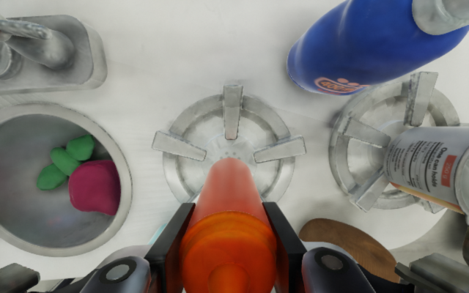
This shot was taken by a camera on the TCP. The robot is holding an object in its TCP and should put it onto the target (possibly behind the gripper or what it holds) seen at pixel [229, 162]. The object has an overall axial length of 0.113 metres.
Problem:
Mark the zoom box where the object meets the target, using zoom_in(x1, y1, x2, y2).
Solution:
zoom_in(130, 33, 390, 293)
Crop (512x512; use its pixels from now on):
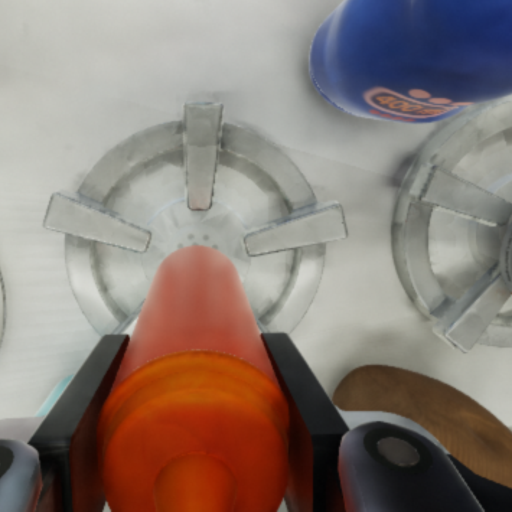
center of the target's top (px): (196, 255)
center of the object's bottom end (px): (196, 287)
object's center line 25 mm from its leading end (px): (196, 310)
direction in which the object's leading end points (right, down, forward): [-0.02, -0.13, 0.99]
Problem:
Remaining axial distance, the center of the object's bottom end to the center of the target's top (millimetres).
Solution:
Hard to tell from nearly end-on: probably 21 to 40 mm. A look from the side would help.
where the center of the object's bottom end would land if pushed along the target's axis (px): (196, 265)
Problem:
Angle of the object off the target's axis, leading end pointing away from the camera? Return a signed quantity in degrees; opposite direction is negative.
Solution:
2
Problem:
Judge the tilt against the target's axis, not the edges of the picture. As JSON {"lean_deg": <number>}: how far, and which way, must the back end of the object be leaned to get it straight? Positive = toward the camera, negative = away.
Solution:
{"lean_deg": -2}
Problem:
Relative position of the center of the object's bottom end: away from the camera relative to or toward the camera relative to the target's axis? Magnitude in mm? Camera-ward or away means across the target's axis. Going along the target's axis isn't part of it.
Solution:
5.0 mm away
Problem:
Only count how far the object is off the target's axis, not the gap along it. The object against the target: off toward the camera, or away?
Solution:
away
